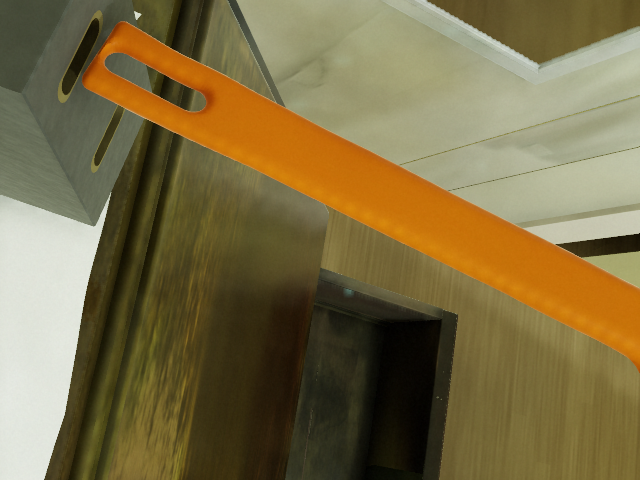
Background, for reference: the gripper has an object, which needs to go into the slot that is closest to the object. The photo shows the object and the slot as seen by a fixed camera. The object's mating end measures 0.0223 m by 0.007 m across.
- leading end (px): (98, 51)
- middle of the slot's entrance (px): (81, 56)
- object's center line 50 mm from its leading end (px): (266, 138)
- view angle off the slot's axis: 69.5°
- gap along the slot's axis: 3.8 mm
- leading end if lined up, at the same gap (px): (94, 60)
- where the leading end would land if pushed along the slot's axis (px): (85, 47)
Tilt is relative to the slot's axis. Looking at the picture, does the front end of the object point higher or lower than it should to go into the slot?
higher
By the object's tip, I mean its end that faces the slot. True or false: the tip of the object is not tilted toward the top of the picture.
False
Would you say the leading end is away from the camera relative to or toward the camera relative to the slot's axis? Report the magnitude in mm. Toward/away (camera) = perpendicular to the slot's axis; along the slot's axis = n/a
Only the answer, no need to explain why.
away, 0.8 mm
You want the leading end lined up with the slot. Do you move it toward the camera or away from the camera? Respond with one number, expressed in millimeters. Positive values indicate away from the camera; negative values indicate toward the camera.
-0.8
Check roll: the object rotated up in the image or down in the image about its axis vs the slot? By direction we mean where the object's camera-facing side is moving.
up
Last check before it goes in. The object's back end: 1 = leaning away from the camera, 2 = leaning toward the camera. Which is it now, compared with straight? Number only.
1
